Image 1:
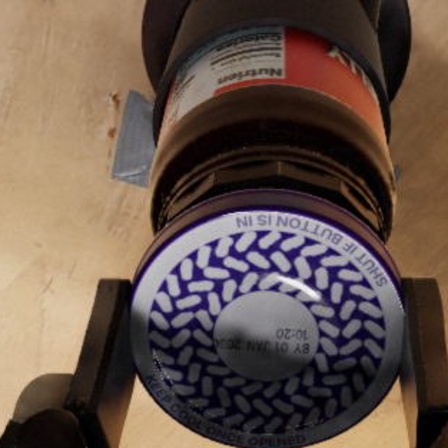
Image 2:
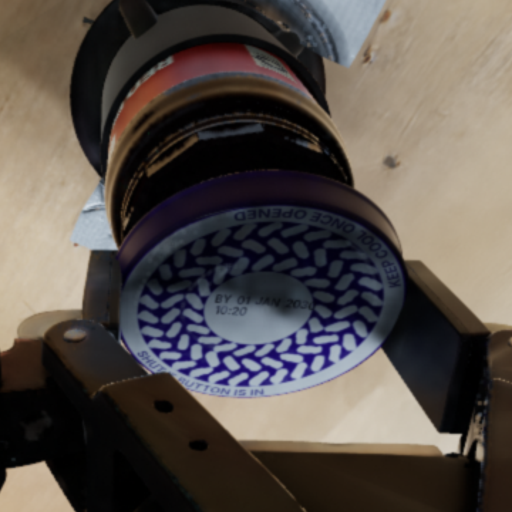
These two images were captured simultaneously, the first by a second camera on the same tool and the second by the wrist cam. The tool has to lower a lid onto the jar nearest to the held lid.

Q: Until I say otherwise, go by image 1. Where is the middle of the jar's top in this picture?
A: [270, 271]
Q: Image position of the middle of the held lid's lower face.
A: [266, 319]
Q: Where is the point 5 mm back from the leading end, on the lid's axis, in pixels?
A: [266, 330]
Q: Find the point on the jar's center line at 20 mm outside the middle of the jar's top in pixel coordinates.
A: [269, 327]
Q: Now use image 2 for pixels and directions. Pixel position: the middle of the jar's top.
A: [240, 244]
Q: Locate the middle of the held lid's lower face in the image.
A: [253, 283]
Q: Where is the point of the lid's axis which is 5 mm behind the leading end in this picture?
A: [256, 299]
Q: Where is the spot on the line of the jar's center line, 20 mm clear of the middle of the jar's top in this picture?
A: [252, 283]
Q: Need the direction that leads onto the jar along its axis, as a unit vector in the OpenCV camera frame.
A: [0.01, -0.47, 0.88]
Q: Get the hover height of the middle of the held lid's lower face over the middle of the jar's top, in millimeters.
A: 18.3 mm
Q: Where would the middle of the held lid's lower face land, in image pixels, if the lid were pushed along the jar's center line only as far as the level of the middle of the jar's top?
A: [243, 247]
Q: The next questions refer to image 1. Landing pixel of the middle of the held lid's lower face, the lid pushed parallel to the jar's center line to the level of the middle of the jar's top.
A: [267, 269]
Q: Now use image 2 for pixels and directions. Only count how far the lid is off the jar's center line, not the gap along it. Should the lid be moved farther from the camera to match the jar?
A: No
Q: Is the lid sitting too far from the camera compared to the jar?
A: Yes
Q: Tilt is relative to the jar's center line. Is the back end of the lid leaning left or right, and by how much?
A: Left, 5°
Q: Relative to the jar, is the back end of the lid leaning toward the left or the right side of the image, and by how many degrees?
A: Toward the left side, 5 degrees
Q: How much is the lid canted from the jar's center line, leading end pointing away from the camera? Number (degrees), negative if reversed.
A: -15
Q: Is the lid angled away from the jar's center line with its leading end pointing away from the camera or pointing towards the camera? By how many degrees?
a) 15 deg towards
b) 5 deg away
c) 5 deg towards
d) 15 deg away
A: a
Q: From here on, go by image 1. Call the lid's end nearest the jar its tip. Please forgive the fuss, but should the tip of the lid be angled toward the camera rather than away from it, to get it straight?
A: Yes
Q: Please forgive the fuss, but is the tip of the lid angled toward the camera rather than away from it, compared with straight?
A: No
